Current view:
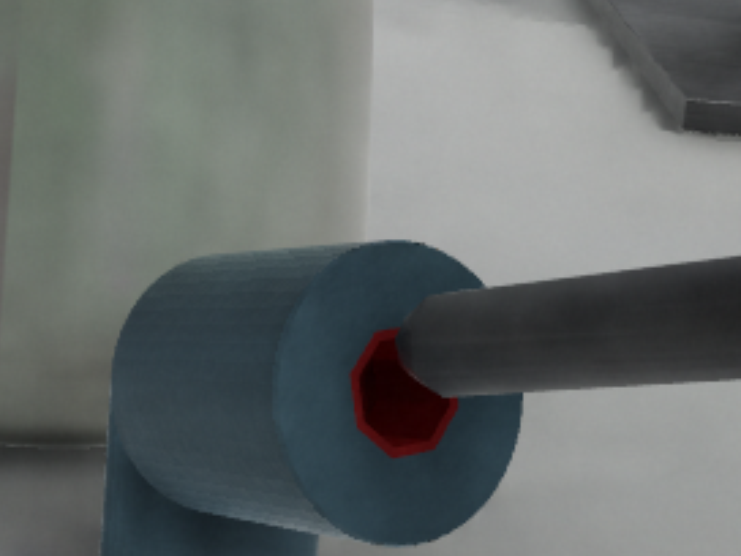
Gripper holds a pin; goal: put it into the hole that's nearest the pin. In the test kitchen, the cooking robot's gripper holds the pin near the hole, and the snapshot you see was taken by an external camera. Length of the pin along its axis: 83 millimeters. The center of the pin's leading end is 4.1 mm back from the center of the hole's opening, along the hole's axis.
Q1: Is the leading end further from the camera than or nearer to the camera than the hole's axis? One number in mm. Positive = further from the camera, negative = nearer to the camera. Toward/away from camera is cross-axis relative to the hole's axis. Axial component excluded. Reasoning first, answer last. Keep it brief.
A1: Leading end at (417, 346), hole at (405, 390)
Gap along the axis ≈ 4.1 mm
Pushed straight in, it lands at (390, 346)
Its miss has a component of 14.7 px nearer to the camera
Scale that way ≈ 9.89 px/mm
Offset = 14.7 / 9.89 = 1.5 mm
=> -1.5
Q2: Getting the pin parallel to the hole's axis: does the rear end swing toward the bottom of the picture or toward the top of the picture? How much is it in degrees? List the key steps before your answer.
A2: Leading end at (417, 346)
30 mm back along its center line: (699, 320)
If it were straight, that would be at (662, 350)
The difference has a component of 31.7 px toward the top of the picture
At about 14.88 px/mm, that's 31.7 / 14.88 = 2.1 mm
Its rear end leans asin(2.1 / 30) = 4° that way, so its leading end points toward the bottom of the picture
=> Down, 4°
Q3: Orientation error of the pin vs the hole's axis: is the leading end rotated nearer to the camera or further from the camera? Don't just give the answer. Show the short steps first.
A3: If it were straight, the pin would be seen about 34° from end-on
It's seen about 41° from end-on
Its rear end leans 41 - 34 = 7° further from the camera, so its leading end points nearer to the camera
=> Nearer
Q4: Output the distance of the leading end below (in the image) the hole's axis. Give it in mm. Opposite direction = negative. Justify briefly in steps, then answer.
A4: Leading end at (417, 346), hole at (405, 390)
Gap along the axis ≈ 4.1 mm
Pushed straight in, it lands at (390, 346)
Its miss has a component of 43.8 px toward the top of the picture
Scale that way ≈ 12.16 px/mm
Offset = 43.8 / 12.16 = 3.6 mm
=> -3.6
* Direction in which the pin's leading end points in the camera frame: [-0.58, 0.25, 0.77]
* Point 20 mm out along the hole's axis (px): (551, 398)
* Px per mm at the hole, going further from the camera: 9.9
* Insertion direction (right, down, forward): [-0.48, 0.21, 0.86]
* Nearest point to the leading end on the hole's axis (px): (432, 392)
